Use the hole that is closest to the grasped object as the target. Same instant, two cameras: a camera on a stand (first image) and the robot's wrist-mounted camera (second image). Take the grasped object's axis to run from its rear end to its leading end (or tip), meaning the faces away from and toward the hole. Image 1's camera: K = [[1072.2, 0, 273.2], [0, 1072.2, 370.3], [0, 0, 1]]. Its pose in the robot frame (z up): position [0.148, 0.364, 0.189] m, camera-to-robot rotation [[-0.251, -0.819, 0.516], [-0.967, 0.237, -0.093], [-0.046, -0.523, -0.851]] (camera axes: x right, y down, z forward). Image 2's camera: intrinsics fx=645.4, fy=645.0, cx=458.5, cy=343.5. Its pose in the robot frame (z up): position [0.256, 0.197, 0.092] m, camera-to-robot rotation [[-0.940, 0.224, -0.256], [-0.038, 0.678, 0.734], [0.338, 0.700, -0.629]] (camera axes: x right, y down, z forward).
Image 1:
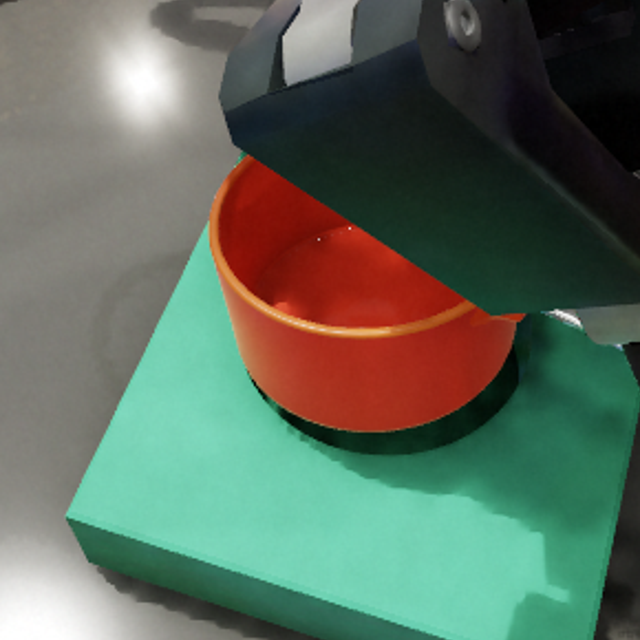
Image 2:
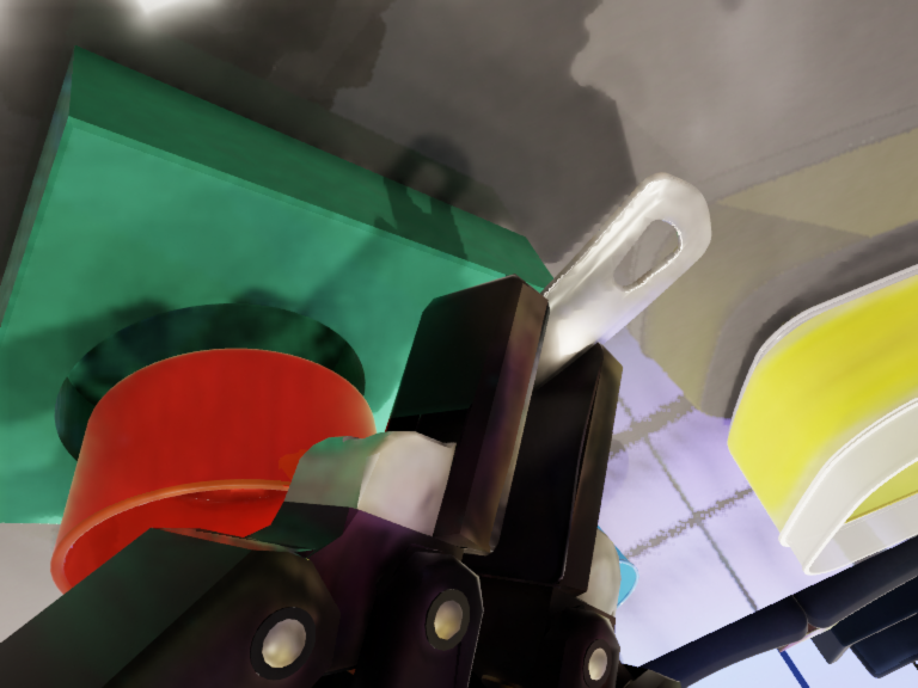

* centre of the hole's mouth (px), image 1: (382, 322)
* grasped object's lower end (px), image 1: (372, 325)
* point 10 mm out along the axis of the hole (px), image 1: (384, 296)
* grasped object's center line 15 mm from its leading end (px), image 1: (370, 276)
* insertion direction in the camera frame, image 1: [0.05, 0.52, 0.85]
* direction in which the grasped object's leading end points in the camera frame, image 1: [0.10, 0.63, 0.77]
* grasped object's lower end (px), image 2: (240, 430)
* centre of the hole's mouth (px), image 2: (224, 411)
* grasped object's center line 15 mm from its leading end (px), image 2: (238, 489)
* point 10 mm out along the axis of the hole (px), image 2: (229, 446)
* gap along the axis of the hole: 4.0 mm
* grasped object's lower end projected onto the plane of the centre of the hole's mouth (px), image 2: (238, 417)
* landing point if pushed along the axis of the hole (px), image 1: (371, 335)
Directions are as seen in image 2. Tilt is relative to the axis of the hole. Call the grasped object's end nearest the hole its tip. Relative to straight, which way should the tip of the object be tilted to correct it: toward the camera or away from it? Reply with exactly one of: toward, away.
away
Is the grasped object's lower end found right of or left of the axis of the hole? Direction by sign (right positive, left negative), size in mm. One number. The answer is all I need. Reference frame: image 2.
2.8
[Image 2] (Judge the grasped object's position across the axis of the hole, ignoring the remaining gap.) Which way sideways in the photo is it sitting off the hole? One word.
right
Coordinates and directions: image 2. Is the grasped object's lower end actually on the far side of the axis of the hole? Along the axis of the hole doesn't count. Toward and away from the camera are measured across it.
yes
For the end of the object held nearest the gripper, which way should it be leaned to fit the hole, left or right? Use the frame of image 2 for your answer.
right
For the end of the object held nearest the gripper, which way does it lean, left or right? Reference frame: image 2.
left
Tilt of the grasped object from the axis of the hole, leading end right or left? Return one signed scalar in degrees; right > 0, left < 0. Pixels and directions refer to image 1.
4
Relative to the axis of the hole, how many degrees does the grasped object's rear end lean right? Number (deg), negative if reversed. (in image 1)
-4
